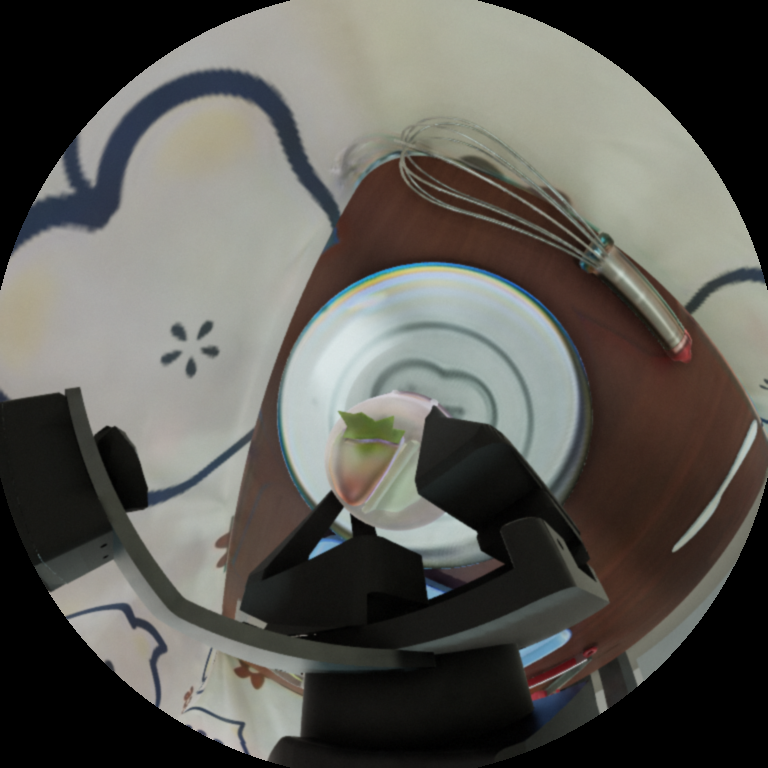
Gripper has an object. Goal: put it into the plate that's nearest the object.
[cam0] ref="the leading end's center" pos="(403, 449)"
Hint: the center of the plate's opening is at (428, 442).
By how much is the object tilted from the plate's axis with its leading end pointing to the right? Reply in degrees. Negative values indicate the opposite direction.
+3
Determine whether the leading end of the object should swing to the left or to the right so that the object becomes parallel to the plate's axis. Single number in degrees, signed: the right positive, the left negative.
-3
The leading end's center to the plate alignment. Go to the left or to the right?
right
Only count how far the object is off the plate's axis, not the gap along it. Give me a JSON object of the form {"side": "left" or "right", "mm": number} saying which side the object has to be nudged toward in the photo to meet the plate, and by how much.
{"side": "right", "mm": 11.9}
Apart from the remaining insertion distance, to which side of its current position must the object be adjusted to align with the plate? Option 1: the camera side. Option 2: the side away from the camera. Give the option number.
1
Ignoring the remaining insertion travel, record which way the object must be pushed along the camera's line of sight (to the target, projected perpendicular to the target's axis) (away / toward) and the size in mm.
Toward, 6.3 mm
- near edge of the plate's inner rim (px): (483, 273)
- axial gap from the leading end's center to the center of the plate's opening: 7.1 mm
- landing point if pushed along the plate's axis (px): (405, 445)
